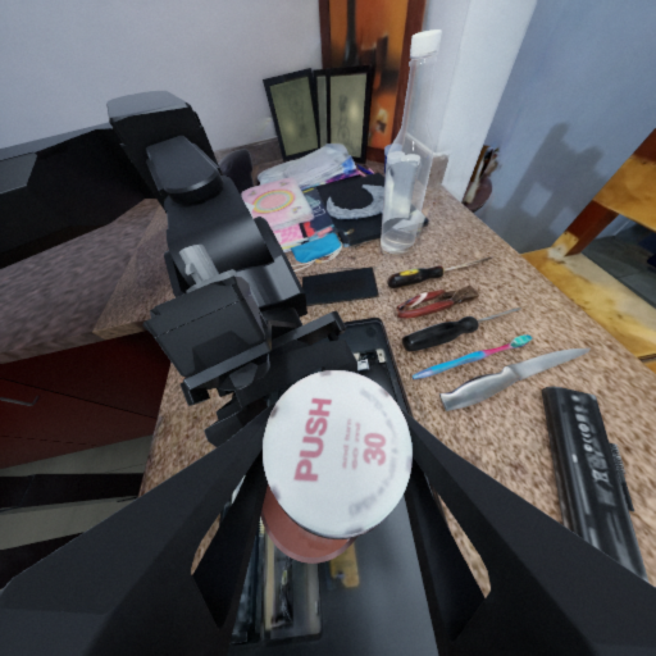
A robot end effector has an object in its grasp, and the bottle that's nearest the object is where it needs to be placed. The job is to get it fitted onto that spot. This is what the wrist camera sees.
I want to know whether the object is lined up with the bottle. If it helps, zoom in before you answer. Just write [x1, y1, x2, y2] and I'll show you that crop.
[190, 286, 560, 656]
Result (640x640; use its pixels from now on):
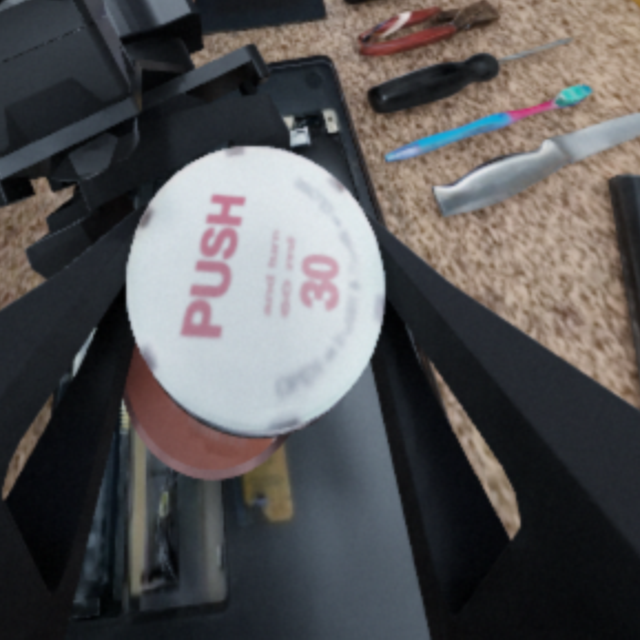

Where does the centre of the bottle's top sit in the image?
(213, 338)

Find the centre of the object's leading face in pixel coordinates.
(253, 273)

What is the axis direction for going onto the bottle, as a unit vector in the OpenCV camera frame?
[0.13, 0.55, 0.83]

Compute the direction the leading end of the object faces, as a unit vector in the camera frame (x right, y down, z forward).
[0.02, 0.67, 0.74]

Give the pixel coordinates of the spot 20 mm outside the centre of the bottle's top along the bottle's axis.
(195, 341)

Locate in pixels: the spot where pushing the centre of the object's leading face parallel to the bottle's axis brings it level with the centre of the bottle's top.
(256, 276)

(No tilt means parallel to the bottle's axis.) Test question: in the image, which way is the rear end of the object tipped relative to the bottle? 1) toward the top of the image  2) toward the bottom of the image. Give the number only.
1

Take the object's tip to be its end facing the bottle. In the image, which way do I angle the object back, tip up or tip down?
Tip up

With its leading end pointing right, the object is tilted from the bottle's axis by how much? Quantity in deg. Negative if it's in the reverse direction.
-6

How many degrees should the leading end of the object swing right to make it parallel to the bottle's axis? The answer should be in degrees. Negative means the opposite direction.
6

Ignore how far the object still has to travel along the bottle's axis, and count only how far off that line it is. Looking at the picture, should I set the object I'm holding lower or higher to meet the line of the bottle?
lower

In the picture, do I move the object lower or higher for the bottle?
Move it lower in the picture.
